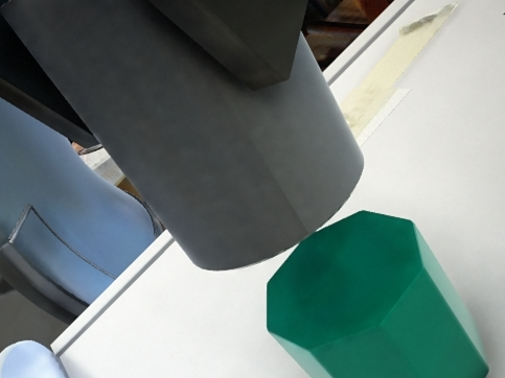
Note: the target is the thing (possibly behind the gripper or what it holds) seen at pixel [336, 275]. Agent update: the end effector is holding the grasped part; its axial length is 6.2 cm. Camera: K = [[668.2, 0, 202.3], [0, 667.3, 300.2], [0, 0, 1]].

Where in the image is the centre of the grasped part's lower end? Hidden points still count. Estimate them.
[273, 206]

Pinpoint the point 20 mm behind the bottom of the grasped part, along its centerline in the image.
[225, 130]

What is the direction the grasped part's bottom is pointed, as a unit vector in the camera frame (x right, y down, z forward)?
[0.54, 0.70, 0.47]

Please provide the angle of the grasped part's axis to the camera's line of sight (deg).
65°

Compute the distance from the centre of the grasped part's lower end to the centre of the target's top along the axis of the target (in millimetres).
20.6 mm

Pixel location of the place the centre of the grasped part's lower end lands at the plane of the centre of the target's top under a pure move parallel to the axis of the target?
[319, 265]

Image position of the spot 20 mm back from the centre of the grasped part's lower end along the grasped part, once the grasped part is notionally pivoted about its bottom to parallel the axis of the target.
[221, 139]

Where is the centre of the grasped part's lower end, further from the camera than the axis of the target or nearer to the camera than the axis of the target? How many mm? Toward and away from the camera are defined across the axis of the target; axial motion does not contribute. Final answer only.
Further, 6.5 mm

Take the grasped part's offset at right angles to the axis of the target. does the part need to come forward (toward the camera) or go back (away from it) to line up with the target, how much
forward, 6.5 mm

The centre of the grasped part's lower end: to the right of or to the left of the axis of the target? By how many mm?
Left, 1.7 mm

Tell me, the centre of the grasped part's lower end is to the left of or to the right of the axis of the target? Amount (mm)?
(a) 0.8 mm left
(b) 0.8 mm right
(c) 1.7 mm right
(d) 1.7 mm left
d

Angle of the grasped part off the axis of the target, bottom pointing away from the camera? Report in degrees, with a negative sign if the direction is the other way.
-7

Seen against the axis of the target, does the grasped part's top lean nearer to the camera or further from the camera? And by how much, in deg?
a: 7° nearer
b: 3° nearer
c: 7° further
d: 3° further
c
